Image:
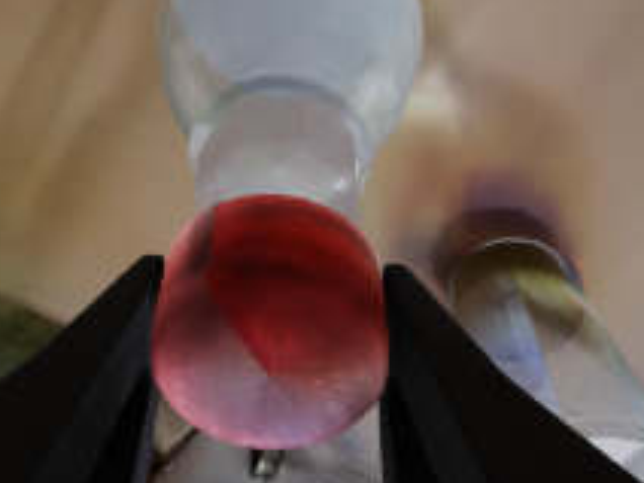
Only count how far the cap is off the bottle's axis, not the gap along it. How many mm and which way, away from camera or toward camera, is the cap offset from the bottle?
4.7 mm away from the camera.

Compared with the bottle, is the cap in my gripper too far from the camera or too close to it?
It's too far from the camera.
